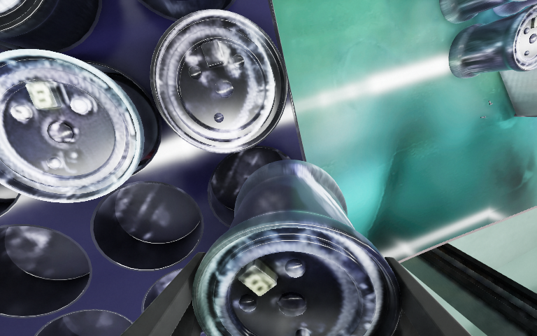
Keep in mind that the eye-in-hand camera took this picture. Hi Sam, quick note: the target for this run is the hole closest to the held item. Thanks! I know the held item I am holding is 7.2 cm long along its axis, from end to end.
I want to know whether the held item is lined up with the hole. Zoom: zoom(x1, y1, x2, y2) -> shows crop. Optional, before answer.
zoom(150, 66, 420, 336)
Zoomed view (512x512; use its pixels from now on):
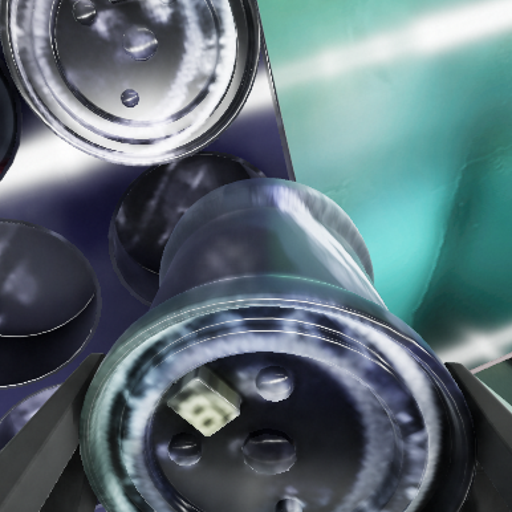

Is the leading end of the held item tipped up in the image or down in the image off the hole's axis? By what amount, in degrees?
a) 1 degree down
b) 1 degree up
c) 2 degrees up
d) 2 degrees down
c

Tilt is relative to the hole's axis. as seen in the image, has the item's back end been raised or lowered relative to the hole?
it's been lowered.
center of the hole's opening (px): [201, 237]
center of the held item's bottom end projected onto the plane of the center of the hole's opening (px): [236, 236]
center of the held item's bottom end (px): [263, 272]
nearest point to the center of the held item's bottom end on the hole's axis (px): [221, 274]
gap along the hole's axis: 35 mm
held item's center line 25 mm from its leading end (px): [265, 313]

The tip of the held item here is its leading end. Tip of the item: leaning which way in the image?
Right

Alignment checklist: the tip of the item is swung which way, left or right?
right
